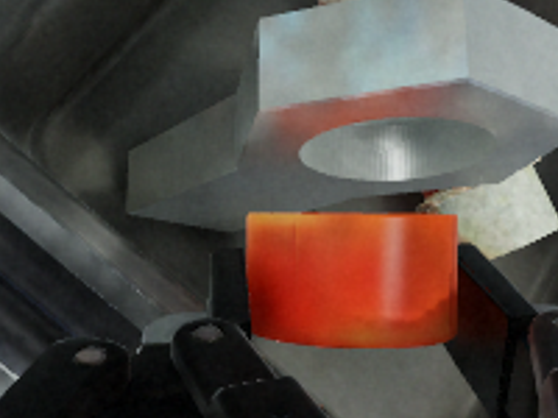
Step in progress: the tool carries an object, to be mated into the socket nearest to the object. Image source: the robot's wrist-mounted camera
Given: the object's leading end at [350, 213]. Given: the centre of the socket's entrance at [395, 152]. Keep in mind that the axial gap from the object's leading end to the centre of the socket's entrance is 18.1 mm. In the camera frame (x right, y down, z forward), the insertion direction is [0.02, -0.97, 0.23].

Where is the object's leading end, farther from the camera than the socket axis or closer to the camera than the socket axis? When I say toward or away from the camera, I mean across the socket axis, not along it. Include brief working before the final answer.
Leading end at [350, 213], socket at [395, 152]
Gap along the axis ≈ 18.1 mm
Pushed straight in, it lands at [348, 131]
Its miss has a component of 23.4 px closer to the camera
Scale that way ≈ 1.52 px/mm
Offset = 23.4 / 1.52 = 15.4 mm
So: closer
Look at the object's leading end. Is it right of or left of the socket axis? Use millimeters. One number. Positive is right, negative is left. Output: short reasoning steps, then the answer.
Leading end at [350, 213], socket at [395, 152]
Gap along the axis ≈ 18.1 mm
Pushed straight in, it lands at [348, 131]
Its miss has a component of 46.7 px left
Scale that way ≈ 4.62 px/mm
Offset = 46.7 / 4.62 = 10.1 mm
So: -10.1
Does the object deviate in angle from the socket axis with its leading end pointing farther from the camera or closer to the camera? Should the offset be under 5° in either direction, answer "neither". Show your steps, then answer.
If it were straight, the object would be seen about 76° from end-on
It's seen about 90° from end-on
Its tail end leans 90 - 76 = 14° farther from the camera, so its leading end points closer to the camera
So: closer
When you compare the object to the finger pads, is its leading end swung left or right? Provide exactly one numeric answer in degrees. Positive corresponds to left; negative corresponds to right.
-1
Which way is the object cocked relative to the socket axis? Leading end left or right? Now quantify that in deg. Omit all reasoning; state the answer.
3° right
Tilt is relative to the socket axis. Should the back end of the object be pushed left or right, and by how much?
Right, 3°
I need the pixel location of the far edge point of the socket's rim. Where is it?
[394, 180]
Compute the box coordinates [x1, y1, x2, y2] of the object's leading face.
[247, 212, 458, 214]
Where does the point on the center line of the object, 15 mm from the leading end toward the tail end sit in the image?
[349, 285]
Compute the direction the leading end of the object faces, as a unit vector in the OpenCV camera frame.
[0.01, -1.00, -0.02]
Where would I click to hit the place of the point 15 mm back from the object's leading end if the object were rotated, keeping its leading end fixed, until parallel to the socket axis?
[352, 285]
